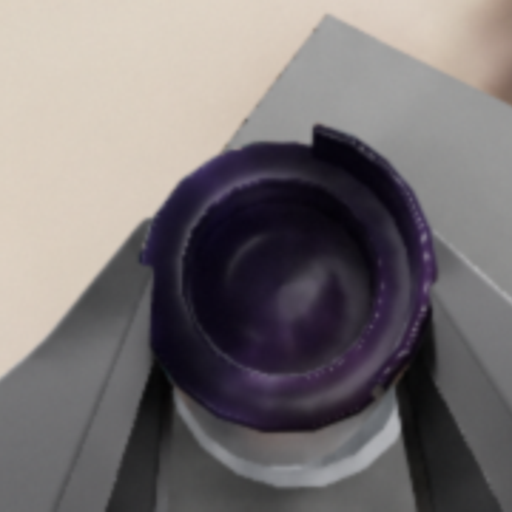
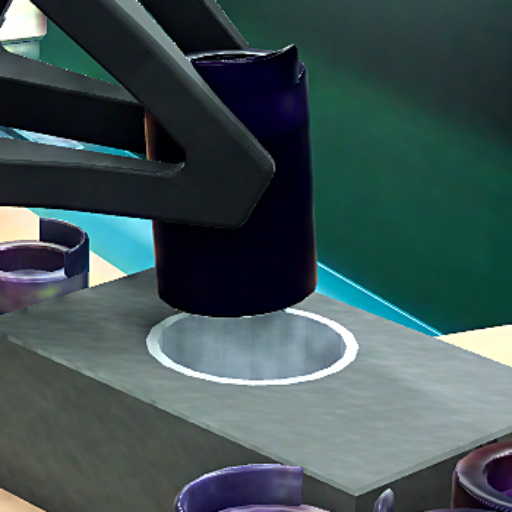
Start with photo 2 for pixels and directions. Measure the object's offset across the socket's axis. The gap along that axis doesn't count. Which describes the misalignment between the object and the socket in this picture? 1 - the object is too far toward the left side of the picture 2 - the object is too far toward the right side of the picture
1

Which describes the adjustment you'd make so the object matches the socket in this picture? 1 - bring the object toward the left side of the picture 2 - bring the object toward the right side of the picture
2

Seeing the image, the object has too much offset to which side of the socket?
The left

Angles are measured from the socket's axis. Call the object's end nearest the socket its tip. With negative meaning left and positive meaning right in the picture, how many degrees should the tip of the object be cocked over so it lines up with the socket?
-5°

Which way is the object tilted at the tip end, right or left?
Right

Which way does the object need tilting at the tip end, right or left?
Left

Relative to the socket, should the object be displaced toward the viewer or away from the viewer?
Toward the viewer
